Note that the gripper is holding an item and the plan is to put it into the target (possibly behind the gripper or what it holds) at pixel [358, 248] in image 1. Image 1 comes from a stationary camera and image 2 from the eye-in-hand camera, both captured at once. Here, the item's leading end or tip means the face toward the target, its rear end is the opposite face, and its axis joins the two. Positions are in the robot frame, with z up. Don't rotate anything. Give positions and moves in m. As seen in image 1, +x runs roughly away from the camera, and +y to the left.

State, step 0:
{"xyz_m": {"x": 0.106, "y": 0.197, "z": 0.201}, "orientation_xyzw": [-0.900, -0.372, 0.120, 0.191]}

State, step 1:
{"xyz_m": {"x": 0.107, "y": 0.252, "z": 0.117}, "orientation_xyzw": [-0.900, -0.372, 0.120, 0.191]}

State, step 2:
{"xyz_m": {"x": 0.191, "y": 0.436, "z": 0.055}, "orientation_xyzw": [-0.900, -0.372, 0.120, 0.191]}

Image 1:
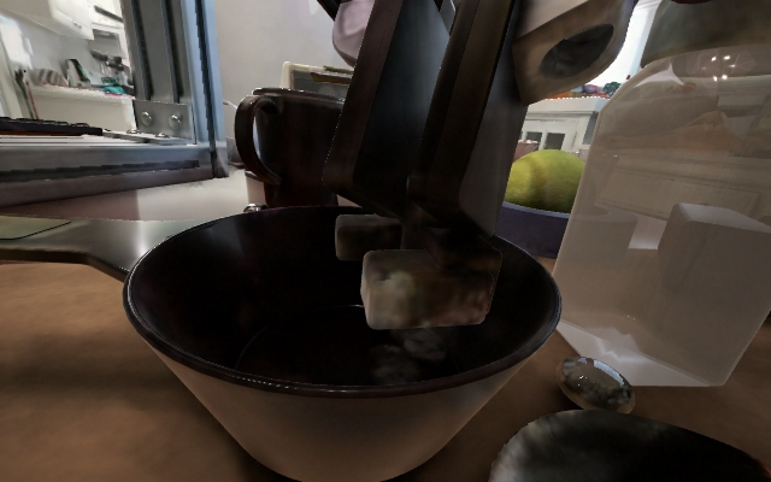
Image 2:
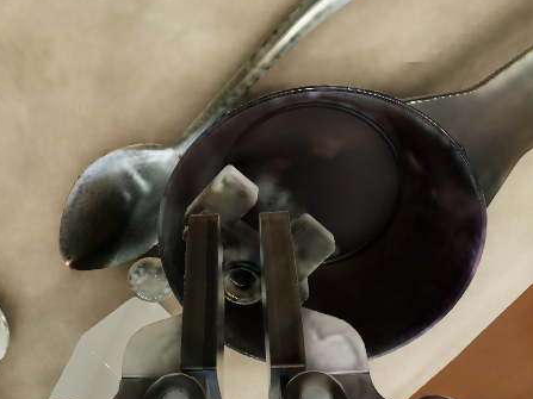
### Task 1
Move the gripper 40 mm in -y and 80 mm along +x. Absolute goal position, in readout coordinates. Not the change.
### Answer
{"x": 0.271, "y": 0.396, "z": 0.055}

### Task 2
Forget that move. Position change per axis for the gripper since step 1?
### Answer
{"x": 0.084, "y": 0.184, "z": -0.062}

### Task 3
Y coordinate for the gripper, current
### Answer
0.436

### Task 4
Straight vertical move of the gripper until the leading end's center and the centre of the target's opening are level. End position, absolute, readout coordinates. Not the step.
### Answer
{"x": 0.191, "y": 0.436, "z": 0.054}
